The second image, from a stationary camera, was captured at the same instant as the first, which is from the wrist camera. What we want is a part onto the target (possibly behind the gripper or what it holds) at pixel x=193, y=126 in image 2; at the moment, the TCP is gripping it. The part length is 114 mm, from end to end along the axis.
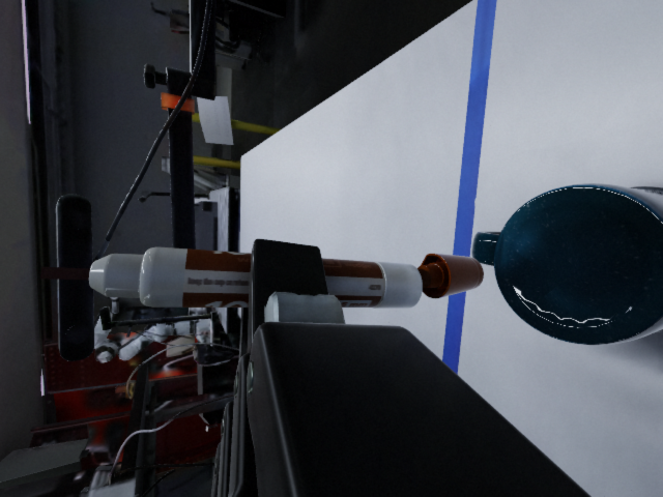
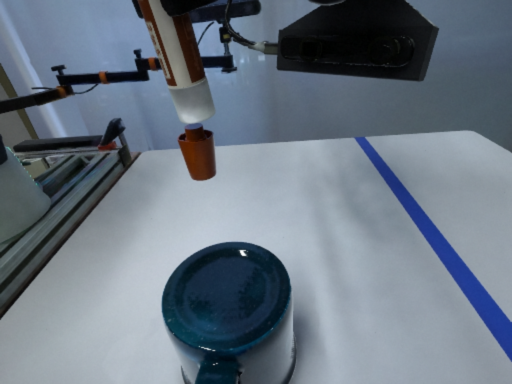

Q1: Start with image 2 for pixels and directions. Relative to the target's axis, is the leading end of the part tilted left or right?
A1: Right
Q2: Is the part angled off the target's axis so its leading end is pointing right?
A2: Yes
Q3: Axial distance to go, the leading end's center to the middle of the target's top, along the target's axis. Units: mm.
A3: 5.7 mm
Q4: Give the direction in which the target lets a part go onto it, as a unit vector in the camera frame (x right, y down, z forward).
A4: [0.08, 0.83, 0.55]
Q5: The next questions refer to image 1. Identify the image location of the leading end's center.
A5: [408, 285]
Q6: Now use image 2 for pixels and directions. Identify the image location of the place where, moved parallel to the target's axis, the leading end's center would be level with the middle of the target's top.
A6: [200, 127]
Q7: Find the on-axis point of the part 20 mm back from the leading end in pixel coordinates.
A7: [184, 73]
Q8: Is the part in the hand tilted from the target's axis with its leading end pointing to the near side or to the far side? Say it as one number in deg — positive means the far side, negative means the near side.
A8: 4
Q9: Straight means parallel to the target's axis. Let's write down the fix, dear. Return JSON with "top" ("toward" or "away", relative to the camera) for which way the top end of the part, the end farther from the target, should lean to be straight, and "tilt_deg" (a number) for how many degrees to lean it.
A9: {"top": "away", "tilt_deg": 4}
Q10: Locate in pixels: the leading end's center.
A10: [197, 115]
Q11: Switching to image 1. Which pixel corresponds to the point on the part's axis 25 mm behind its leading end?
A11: [353, 283]
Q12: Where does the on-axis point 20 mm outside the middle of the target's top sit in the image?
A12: [383, 279]
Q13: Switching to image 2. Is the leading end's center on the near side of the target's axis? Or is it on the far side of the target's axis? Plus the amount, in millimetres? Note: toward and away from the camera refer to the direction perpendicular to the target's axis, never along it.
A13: Near side, 3.0 mm
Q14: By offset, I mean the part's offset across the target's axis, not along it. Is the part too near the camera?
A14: Yes
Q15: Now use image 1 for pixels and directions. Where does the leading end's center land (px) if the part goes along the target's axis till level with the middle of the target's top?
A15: [418, 284]
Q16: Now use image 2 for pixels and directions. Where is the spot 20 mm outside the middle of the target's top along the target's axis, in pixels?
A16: [184, 84]
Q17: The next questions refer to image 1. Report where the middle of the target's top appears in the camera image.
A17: [423, 276]
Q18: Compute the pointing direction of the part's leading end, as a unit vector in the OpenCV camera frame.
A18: [0.92, 0.08, 0.39]
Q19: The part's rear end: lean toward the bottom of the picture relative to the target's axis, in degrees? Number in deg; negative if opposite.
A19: -6
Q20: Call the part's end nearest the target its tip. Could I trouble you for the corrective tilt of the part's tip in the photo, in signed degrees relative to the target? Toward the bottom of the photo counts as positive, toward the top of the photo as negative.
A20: -6°
